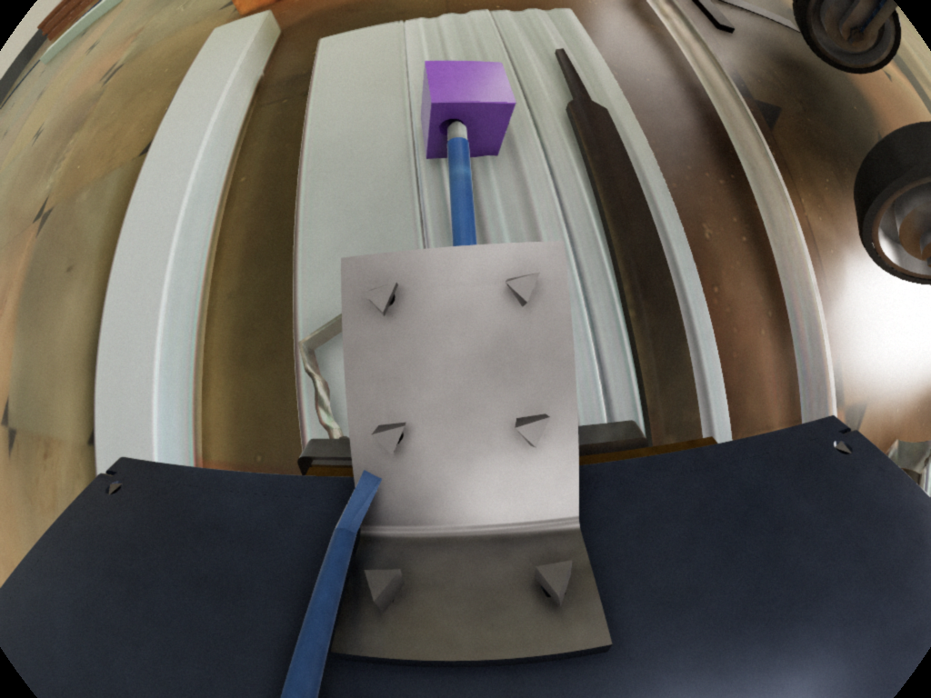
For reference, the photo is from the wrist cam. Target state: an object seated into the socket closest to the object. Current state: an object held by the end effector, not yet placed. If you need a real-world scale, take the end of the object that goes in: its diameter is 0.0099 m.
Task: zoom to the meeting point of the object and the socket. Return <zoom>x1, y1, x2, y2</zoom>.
<zoom>400, 90, 500, 190</zoom>
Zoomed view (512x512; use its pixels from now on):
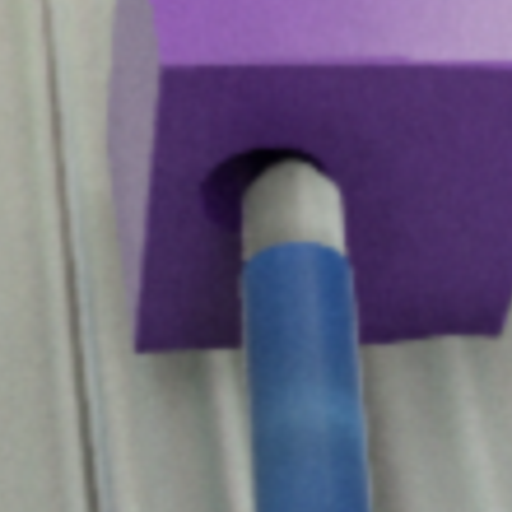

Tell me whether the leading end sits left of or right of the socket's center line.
right

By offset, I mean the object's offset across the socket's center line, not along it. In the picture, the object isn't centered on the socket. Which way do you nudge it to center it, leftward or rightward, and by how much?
Leftward, 2 mm

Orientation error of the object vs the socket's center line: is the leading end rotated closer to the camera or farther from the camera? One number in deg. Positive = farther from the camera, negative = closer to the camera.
-3

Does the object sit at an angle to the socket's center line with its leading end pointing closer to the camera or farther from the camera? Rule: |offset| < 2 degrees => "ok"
closer

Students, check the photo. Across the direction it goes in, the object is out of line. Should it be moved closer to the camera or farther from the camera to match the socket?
Farther

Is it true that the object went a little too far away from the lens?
No

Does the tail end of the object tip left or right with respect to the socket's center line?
left
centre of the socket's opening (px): x=265, y=192
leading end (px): x=289, y=177
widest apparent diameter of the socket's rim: 136 px
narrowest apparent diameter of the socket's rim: 87 px
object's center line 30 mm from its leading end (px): x=307, y=436
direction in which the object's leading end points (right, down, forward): [-0.06, -0.99, 0.11]
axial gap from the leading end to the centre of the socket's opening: 3 mm
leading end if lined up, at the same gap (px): x=269, y=210
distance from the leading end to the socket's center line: 5 mm
